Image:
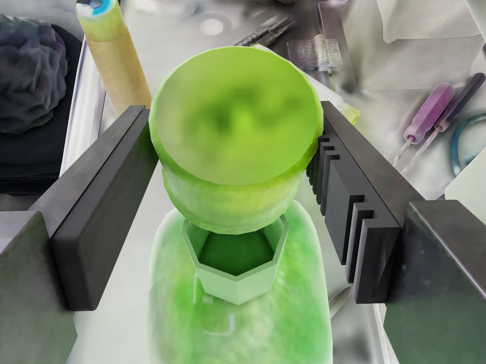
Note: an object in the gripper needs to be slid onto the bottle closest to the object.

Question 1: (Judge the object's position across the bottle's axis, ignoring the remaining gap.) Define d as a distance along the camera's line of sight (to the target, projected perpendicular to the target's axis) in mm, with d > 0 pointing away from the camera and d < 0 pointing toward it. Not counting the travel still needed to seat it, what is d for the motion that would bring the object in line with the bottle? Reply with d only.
-12.1
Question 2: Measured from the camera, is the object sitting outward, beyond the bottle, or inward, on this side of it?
Outward
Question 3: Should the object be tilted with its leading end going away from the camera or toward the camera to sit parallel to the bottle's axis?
toward
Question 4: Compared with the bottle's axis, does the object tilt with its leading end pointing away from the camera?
yes
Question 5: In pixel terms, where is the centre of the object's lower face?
(231, 168)
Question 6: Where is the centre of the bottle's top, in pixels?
(235, 227)
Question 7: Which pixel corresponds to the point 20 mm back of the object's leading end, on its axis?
(229, 134)
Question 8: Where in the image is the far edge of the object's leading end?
(229, 108)
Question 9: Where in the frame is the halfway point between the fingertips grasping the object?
(230, 128)
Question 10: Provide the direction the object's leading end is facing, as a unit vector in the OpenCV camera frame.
[0.00, 0.35, 0.94]
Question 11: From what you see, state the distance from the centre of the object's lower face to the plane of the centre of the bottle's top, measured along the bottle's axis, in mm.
12.2 mm
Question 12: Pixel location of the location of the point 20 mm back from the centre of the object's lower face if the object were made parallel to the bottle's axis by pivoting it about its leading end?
(229, 123)
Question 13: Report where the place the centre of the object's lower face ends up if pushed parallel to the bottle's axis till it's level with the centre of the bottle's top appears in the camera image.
(232, 189)
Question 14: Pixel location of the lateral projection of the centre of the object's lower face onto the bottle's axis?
(234, 208)
